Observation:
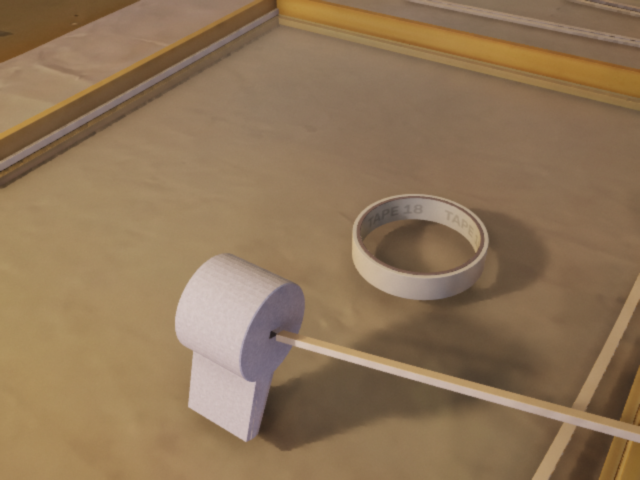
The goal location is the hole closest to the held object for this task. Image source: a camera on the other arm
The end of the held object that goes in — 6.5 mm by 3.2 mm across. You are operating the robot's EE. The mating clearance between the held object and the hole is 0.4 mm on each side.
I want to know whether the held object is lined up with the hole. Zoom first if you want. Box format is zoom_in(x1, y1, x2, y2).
zoom_in(270, 290, 370, 390)
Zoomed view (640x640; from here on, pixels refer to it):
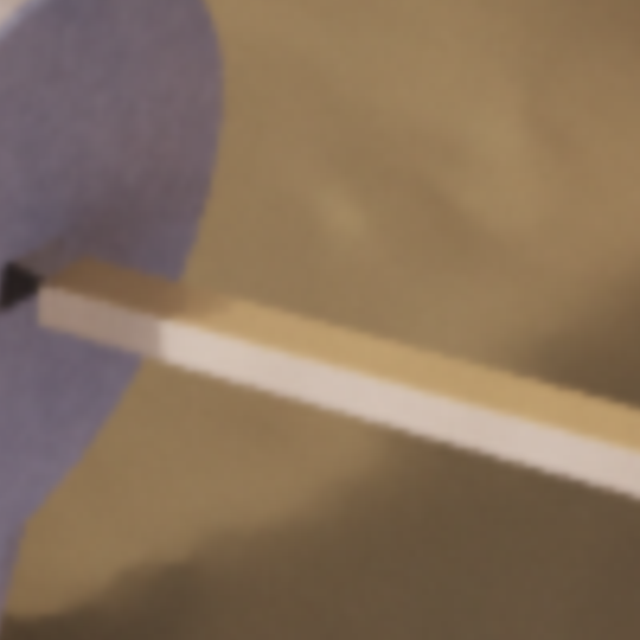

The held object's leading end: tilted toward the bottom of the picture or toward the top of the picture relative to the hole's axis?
Down

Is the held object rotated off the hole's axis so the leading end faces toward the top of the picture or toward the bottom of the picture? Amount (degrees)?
10° down

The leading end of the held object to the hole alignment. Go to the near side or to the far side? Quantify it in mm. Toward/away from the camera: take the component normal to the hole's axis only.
0.6 mm to the far side

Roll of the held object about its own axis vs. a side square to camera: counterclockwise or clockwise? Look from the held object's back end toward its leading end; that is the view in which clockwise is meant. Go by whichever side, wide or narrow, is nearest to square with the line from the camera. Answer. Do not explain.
Counterclockwise

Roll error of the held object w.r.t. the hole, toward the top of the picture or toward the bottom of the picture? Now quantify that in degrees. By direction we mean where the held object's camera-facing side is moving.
Can't tell exactly from this view: somewhere between 9° up and 22° down. A closer look or another angle would help.

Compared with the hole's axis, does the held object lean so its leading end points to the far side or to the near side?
Far side

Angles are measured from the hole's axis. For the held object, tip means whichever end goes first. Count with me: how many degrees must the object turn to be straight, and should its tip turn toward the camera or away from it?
5 degrees, toward the camera.
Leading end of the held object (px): (62, 290)
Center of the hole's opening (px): (29, 274)
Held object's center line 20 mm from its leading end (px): (315, 359)
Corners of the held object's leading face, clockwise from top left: (38, 284), (86, 254), (86, 297), (38, 327)
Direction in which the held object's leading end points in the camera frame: [-0.86, -0.16, 0.48]
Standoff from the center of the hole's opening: 3.1 mm
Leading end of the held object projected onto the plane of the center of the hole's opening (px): (26, 272)
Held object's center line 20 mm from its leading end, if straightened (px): (305, 413)
